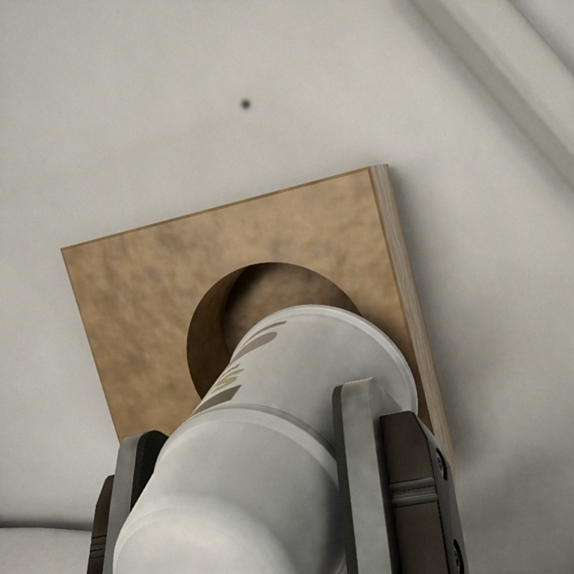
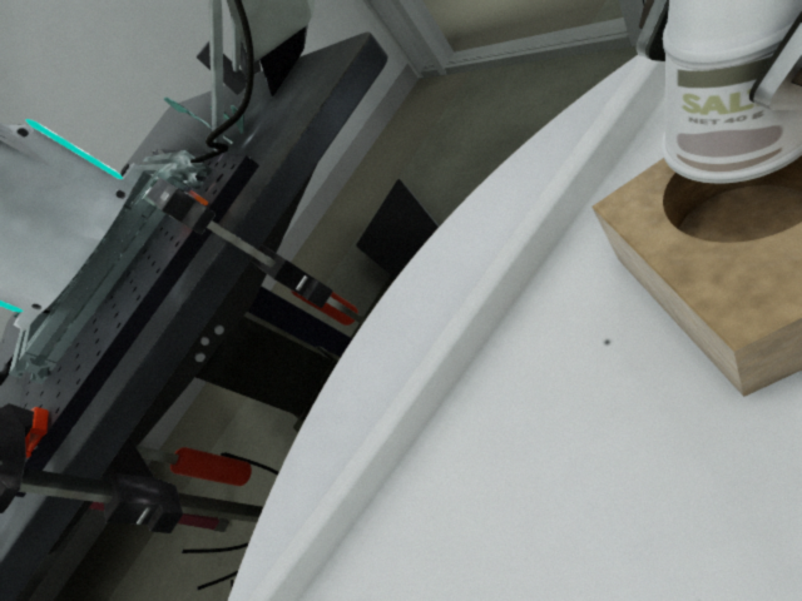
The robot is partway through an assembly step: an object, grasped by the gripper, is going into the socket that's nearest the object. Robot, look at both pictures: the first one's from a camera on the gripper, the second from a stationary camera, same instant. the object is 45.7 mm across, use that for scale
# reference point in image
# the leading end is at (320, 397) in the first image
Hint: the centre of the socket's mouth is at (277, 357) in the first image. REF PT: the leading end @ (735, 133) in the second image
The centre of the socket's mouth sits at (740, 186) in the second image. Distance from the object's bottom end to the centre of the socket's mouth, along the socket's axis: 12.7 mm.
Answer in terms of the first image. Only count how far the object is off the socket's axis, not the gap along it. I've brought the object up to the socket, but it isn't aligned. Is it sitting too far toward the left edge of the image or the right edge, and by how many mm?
The right edge, 13.7 mm
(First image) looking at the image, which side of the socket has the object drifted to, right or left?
right
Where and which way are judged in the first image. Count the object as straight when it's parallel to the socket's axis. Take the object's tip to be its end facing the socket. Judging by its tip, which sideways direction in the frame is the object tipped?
Right
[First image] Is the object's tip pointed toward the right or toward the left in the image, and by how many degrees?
Toward the right, 3°
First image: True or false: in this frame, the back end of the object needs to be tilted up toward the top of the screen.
True
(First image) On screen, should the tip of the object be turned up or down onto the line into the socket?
down
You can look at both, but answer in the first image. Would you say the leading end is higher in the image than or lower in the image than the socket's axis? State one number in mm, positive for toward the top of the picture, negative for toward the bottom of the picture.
-4.8
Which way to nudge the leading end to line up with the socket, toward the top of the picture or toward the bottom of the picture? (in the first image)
up
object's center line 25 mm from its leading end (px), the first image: (289, 446)
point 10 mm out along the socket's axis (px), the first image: (266, 369)
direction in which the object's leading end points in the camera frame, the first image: [0.29, -0.25, 0.92]
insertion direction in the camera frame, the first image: [0.24, -0.19, 0.95]
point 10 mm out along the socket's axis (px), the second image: (738, 168)
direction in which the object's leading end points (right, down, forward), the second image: [0.55, 0.44, 0.71]
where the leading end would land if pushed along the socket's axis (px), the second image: (738, 157)
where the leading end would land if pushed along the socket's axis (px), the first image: (329, 379)
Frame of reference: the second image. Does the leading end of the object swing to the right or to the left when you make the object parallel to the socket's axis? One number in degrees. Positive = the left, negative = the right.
-5
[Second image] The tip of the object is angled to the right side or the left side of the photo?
It is angled to the left side.
